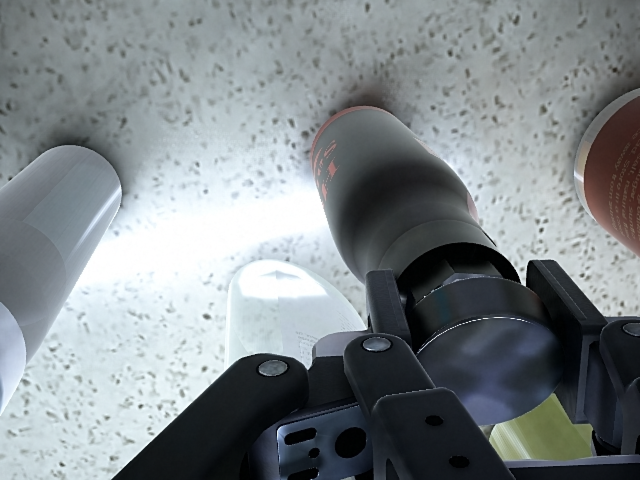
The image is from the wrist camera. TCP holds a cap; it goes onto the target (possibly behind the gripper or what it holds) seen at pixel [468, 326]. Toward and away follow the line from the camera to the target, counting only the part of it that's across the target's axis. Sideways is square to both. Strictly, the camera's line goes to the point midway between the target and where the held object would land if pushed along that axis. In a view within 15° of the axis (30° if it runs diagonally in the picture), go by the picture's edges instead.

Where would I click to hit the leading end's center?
(473, 333)

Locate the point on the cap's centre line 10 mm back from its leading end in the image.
(483, 366)

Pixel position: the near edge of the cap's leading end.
(439, 284)

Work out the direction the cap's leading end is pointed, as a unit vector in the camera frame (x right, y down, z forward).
[-0.02, -0.57, 0.82]

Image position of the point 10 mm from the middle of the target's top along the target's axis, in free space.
(482, 348)

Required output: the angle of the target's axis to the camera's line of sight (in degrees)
32°

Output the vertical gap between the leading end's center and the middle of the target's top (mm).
4 mm

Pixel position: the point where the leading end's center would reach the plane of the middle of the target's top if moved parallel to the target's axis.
(468, 325)

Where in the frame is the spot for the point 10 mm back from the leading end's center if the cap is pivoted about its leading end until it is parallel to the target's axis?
(488, 356)

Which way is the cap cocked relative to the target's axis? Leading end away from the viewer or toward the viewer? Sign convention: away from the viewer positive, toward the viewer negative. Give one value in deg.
-10

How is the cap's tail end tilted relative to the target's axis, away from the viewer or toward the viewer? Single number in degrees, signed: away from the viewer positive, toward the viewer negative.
10

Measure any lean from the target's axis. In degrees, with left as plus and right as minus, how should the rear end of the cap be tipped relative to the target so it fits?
-11°

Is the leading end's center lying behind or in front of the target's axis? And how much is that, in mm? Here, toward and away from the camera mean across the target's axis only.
0 mm

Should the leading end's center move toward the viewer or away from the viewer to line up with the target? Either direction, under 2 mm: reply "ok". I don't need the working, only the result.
ok
